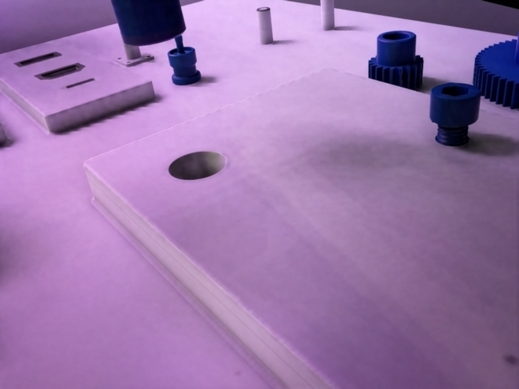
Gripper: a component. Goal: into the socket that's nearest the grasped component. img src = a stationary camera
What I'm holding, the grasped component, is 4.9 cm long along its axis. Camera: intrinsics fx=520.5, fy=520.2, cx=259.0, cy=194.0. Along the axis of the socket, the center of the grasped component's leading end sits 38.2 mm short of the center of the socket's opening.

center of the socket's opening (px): (197, 164)
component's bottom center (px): (155, 36)
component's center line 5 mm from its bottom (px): (149, 16)
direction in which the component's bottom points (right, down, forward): [0.17, 0.84, 0.52]
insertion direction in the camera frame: [0.11, 0.84, 0.53]
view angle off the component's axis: 77.6 degrees
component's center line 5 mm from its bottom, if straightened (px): (151, 16)
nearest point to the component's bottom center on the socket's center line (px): (171, 32)
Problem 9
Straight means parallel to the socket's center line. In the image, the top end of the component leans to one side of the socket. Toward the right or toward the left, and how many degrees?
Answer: Toward the left, 3.0°
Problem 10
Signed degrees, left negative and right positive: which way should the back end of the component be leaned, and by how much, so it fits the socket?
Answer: +3.0°
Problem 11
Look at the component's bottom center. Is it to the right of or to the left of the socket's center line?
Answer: left
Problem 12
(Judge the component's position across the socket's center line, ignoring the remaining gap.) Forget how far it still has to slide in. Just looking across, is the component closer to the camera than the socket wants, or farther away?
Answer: closer
